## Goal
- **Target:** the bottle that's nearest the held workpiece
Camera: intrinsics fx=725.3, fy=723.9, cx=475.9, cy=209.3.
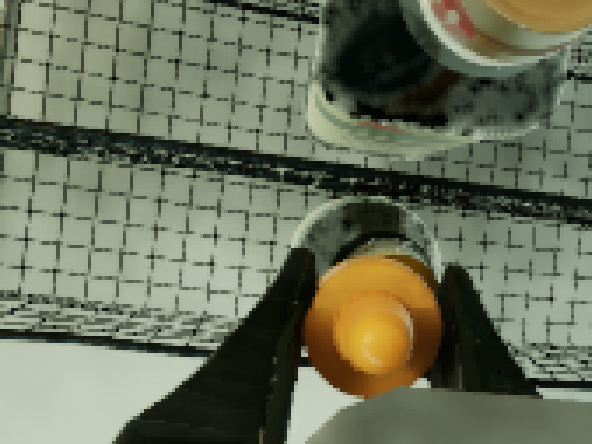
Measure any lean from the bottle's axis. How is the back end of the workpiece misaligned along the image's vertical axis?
Tilted up

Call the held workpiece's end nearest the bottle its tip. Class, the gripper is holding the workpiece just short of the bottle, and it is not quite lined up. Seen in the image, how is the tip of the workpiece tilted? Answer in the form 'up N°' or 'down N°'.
down 4°

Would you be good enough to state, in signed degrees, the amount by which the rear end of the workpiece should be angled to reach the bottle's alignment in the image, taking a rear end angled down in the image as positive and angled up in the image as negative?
+4°

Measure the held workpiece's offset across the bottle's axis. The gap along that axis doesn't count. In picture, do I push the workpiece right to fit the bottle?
Yes

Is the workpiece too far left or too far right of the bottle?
left

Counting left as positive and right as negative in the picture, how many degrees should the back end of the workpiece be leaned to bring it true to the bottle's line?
-3°

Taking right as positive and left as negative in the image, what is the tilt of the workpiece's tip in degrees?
3°

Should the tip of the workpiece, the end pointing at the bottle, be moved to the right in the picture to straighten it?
No
